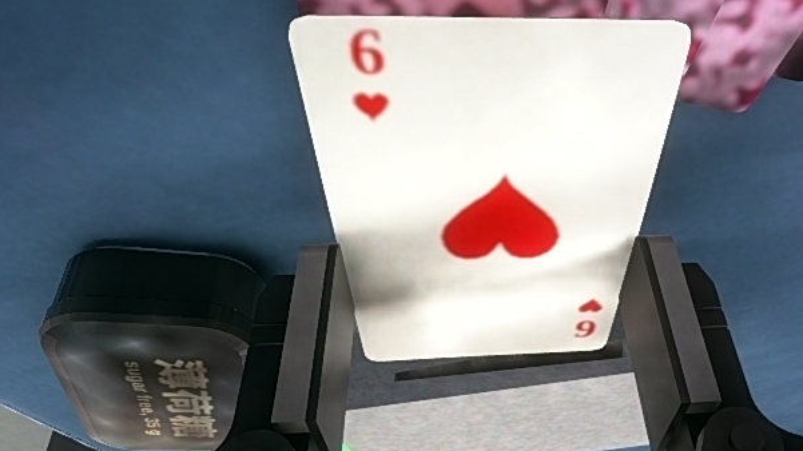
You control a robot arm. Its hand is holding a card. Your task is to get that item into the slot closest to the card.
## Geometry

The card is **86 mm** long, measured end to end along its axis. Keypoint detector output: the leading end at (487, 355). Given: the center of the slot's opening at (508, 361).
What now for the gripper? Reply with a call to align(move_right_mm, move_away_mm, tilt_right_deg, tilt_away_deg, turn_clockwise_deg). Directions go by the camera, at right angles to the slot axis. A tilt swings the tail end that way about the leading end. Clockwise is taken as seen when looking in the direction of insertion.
align(4.6, 5.9, -9, -1, 0)
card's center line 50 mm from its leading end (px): (490, 205)
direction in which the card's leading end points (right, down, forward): [-0.05, 0.63, 0.78]

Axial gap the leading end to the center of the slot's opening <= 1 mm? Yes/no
no
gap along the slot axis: 16 mm
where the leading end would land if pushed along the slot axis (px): (496, 385)
